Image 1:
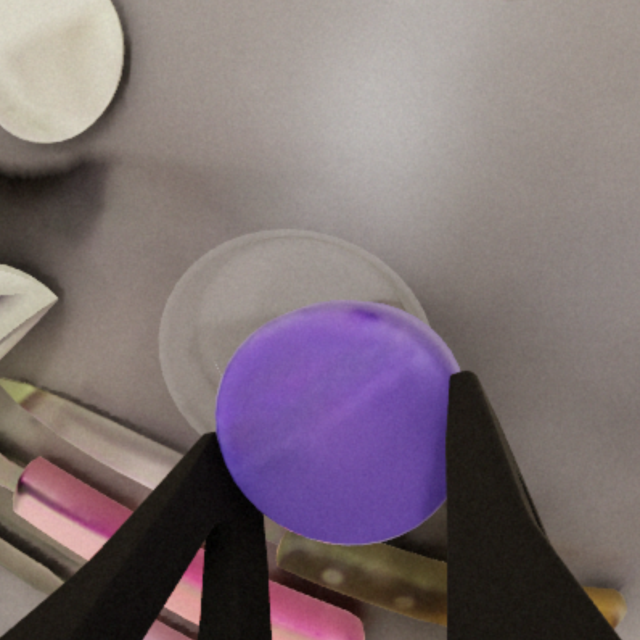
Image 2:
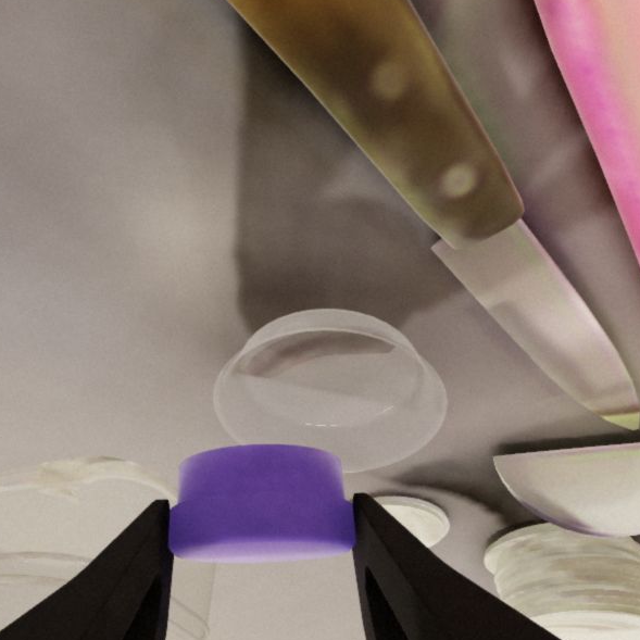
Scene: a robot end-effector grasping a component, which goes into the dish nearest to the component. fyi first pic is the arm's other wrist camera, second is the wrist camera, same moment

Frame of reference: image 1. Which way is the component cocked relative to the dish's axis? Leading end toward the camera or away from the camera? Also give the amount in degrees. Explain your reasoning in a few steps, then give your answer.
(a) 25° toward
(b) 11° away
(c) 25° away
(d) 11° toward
Leading end at (361, 402)
10 mm back along its center line: (345, 419)
If it were straight, that would be at (359, 432)
The difference has a component of 9.3 px toward the camera
At about 5.01 px/mm, that's 9.3 / 5.01 = 1.9 mm
Its tail end leans asin(1.9 / 10) = 11° that way, so its leading end points away from the camera
So: b

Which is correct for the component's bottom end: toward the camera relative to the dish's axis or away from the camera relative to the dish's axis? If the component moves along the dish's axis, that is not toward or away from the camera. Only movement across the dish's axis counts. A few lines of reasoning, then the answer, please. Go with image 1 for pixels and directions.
Image 1: leading end at (361, 402), dish at (293, 365)
Image 2: leading end at (260, 467), dish at (326, 410)
Let g be the gap along the axis, d the offset away from image 1's camera, and s the offset to the right in image 1
s ≈ 14.2 mm
In image 1 it looks 3.2 mm out along the axis: 0.48 g + 0.87 d - 0.1 s = 3.2
In image 2 it looks 13.9 mm out along the axis: 0.79 g - 0.51 d - 0.35 s = 13.9
Solving: g = 20.1 mm, d = -5.8 mm
So: toward

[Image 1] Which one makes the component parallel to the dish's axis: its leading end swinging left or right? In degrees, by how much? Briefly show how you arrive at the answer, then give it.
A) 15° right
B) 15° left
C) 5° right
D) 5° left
Leading end at (361, 402)
10 mm back along its center line: (345, 419)
If it were straight, that would be at (359, 432)
The difference has a component of 15.9 px left
At about 6.12 px/mm, that's 15.9 / 6.12 = 2.6 mm
Its tail end leans asin(2.6 / 10) = 15° that way, so its leading end points right
So: B
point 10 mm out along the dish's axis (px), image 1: (287, 387)
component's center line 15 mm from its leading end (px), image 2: (262, 535)
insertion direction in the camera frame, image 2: [0.11, -0.71, 0.70]
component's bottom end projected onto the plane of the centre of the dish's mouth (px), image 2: (268, 400)
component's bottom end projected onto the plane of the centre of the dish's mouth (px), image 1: (364, 353)

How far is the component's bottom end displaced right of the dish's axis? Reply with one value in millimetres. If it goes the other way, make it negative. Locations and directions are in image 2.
-15.1

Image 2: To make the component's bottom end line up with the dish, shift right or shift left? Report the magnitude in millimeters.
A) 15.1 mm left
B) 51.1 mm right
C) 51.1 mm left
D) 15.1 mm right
D
